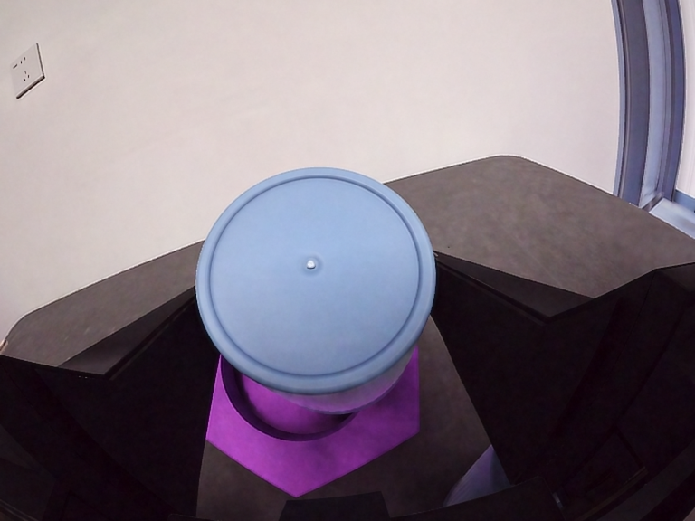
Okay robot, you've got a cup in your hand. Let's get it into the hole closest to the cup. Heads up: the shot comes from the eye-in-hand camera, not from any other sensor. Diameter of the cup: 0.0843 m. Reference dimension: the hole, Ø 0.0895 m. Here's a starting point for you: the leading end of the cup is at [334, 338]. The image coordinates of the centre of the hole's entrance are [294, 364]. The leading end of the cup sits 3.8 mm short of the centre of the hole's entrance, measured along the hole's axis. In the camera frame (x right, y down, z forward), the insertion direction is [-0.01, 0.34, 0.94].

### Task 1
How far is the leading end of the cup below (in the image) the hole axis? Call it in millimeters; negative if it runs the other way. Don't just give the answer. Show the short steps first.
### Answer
Leading end at [334, 338], hole at [294, 364]
Gap along the axis ≈ 3.8 mm
Pushed straight in, it lands at [334, 338]
Its miss has a component of 26.5 px up in the image
Scale that way ≈ 1.75 px/mm
Offset = 26.5 / 1.75 = 15.1 mm
=> -15.1

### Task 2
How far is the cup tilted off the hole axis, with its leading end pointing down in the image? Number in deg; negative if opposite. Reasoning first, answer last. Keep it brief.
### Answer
Leading end at [334, 338]
50 mm back along its center line: [328, 319]
If it were straight, that would be at [330, 325]
The difference has a component of 5.8 px up in the image
At about 2.48 px/mm, that's 5.8 / 2.48 = 2.3 mm
Its rear end leans asin(2.3 / 50) = 3° that way, so its leading end points down in the image
=> +3

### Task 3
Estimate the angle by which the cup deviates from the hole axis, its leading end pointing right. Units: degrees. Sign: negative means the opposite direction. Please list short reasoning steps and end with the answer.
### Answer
Leading end at [334, 338]
50 mm back along its center line: [328, 319]
If it were straight, that would be at [330, 325]
The difference has a component of 2.4 px left
At about 2.52 px/mm, that's 2.4 / 2.52 = 1.0 mm
Its rear end leans asin(1.0 / 50) = 1° that way, so its leading end points right
=> +1

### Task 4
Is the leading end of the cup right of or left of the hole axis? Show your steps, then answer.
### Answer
Leading end at [334, 338], hole at [294, 364]
Gap along the axis ≈ 3.8 mm
Pushed straight in, it lands at [334, 338]
Its miss has a component of 39.8 px right
Scale that way ≈ 1.77 px/mm
Offset = 39.8 / 1.77 = 22.5 mm
=> right
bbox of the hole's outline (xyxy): [220, 288, 374, 441]
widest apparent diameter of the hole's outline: 155 px
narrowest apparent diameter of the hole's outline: 152 px
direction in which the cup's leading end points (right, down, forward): [0.01, 0.39, 0.92]
